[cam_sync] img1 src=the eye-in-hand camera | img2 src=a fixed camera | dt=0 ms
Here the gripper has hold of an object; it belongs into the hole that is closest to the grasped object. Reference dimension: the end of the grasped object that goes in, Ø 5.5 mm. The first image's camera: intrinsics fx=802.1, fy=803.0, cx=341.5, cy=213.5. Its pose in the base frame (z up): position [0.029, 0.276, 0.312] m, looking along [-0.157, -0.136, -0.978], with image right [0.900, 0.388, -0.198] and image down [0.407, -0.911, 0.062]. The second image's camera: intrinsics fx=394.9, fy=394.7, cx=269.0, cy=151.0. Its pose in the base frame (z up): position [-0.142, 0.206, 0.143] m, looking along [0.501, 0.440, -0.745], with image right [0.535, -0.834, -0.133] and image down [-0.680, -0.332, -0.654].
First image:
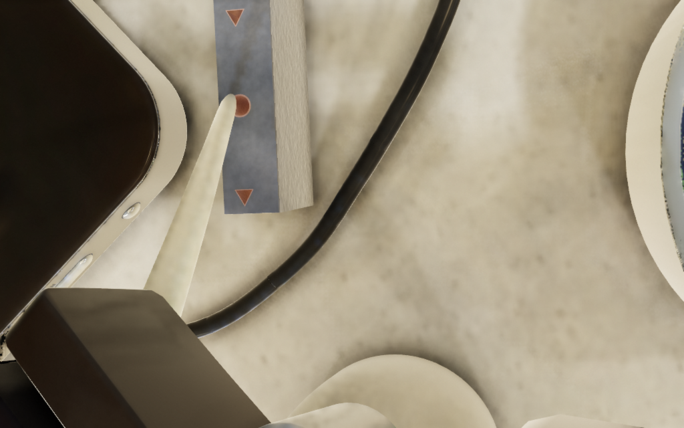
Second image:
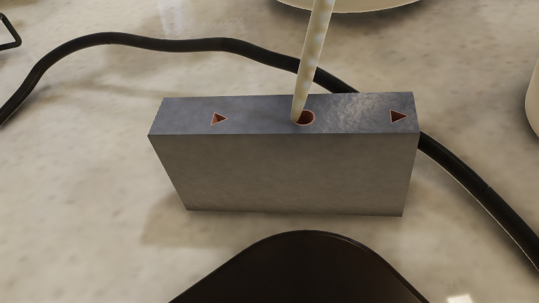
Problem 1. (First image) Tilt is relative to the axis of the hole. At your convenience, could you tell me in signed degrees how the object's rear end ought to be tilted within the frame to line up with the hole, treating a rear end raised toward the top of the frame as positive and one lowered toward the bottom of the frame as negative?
+11°

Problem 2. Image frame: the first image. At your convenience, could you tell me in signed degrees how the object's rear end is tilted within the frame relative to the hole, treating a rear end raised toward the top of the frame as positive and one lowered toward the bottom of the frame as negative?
-11°

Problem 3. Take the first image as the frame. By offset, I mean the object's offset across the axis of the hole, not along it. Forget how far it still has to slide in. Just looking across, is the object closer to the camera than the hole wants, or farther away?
farther away

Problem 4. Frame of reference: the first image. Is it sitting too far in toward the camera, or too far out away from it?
Too far out away from it

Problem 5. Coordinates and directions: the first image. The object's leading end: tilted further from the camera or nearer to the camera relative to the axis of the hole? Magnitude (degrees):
18° further

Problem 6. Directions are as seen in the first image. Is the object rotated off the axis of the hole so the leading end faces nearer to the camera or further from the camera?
Further
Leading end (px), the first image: [231, 97]
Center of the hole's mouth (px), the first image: [239, 105]
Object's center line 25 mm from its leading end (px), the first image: [226, 112]
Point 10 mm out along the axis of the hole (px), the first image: [229, 103]
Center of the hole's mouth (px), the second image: [303, 117]
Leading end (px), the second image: [294, 120]
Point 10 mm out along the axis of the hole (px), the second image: [301, 95]
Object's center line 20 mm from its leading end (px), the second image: [307, 66]
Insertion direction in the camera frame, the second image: [0.13, 0.65, 0.75]
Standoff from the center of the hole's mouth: 0.9 mm
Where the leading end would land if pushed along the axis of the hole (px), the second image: [294, 122]
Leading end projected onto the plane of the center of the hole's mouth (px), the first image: [232, 97]
